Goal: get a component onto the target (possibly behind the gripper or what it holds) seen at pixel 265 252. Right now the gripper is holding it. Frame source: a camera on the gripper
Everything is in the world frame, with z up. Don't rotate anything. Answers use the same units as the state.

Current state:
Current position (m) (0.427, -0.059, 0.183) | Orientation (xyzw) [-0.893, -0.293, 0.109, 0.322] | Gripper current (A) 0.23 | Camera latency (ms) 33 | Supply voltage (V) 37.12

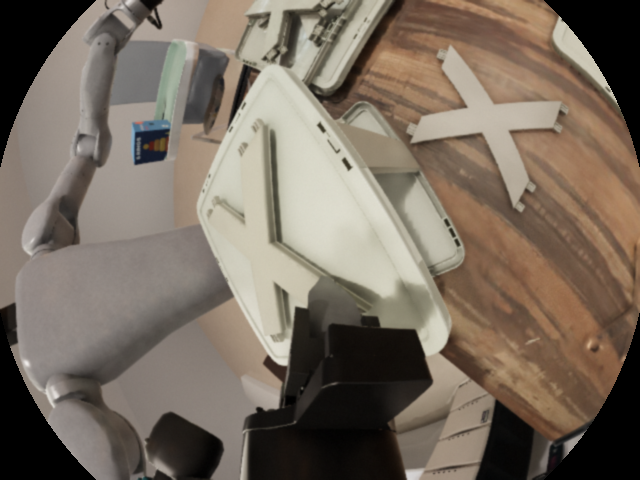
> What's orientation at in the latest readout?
[-0.893, -0.293, 0.109, 0.322]
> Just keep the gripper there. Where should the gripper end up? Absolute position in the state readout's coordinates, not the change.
(0.427, -0.059, 0.183)
